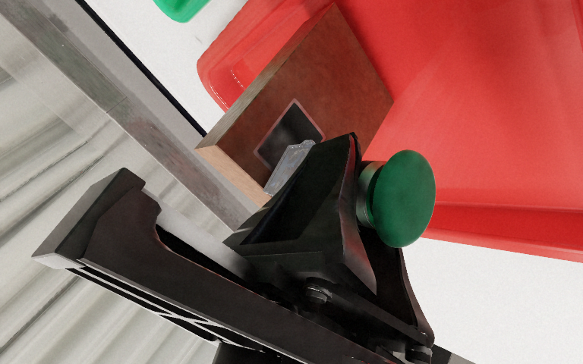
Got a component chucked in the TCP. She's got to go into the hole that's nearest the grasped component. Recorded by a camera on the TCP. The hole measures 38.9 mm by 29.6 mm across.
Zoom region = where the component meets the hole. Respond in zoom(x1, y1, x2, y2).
zoom(200, 40, 490, 330)
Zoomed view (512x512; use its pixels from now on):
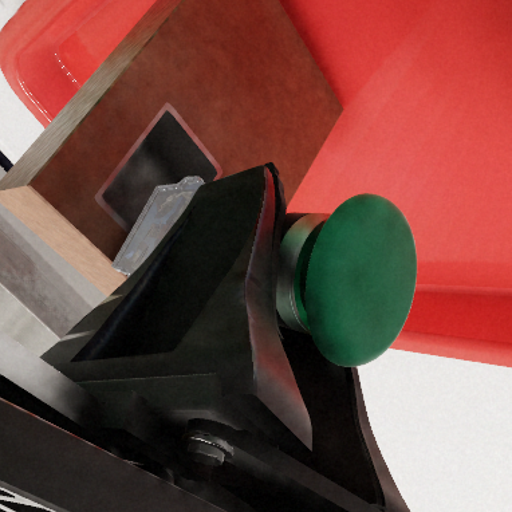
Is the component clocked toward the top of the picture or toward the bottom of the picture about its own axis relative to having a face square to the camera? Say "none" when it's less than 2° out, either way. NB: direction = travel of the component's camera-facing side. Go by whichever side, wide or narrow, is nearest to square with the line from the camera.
Up
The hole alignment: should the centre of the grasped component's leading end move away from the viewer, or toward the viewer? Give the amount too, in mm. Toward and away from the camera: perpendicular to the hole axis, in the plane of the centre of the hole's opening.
3 mm away
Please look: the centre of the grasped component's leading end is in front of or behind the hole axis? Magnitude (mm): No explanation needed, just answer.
3 mm in front
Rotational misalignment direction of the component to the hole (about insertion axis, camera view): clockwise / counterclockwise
counterclockwise
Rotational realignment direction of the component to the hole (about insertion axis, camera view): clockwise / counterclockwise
clockwise
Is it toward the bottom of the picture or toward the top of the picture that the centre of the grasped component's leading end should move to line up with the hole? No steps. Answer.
Up
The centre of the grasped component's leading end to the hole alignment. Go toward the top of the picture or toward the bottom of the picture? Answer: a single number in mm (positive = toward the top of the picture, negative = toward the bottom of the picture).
21
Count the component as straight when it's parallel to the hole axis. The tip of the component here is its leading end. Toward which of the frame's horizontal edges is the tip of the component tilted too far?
Toward the top edge
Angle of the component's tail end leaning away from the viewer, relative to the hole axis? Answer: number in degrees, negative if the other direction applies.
1
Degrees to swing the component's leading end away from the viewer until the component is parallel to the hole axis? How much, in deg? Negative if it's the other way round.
1
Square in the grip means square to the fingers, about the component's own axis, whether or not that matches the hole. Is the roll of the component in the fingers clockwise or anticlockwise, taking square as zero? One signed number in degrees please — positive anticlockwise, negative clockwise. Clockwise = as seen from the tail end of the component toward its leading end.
6
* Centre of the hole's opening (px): (164, 183)
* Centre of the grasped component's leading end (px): (163, 248)
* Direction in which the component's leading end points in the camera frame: [-0.60, -0.10, 0.79]
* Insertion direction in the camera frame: [-0.59, -0.02, 0.81]
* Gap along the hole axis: 2 mm
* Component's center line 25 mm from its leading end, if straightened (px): (215, 250)
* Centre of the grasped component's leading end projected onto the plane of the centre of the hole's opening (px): (160, 248)
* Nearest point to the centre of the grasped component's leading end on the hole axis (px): (167, 183)
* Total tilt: 4°
